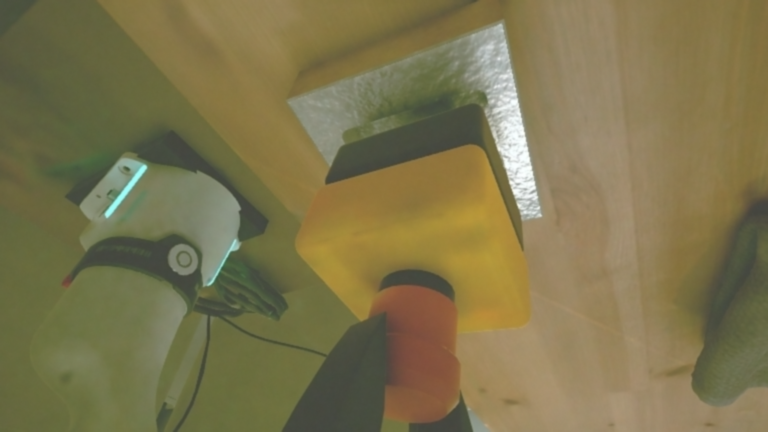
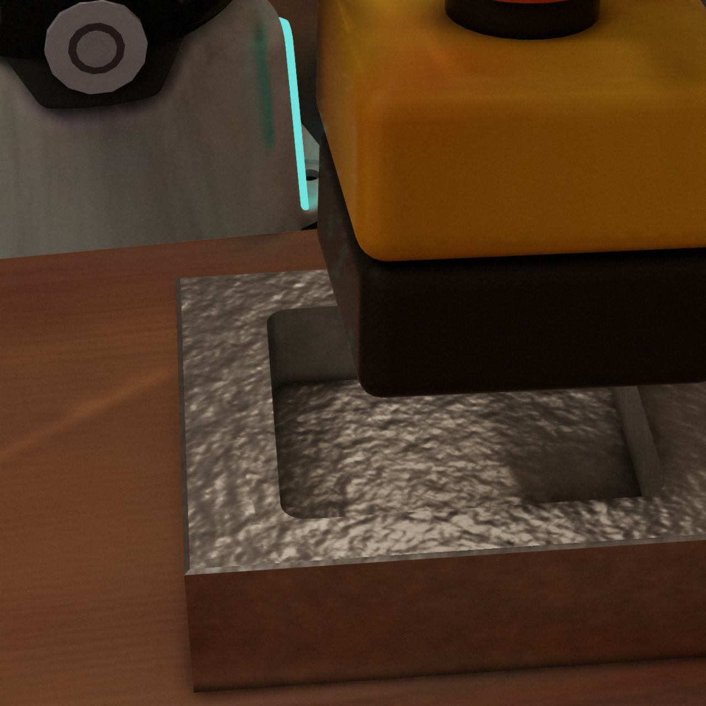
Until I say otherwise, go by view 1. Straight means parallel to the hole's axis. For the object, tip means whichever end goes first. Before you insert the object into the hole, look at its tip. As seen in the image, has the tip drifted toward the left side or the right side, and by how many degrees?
The right side, 6 degrees
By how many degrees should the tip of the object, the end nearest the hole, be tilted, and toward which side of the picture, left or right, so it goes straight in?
6° to the left
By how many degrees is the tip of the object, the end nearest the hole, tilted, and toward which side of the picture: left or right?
6° to the right
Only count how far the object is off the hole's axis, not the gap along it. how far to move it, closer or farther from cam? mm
farther, 11.3 mm
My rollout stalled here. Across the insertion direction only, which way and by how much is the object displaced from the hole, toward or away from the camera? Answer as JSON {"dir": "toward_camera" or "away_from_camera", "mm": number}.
{"dir": "toward_camera", "mm": 11.3}
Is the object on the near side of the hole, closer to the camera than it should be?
Yes
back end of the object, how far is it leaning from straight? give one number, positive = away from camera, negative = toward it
-2°
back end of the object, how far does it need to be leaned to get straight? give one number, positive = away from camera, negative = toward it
+2°
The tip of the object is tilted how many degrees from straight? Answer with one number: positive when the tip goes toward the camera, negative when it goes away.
-2°
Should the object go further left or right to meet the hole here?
left
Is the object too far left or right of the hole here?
right
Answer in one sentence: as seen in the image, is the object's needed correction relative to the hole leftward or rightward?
Its needed correction is leftward.
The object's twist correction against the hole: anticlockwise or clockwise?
The twist correction is clockwise.
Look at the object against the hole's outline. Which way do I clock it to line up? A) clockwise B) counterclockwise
A
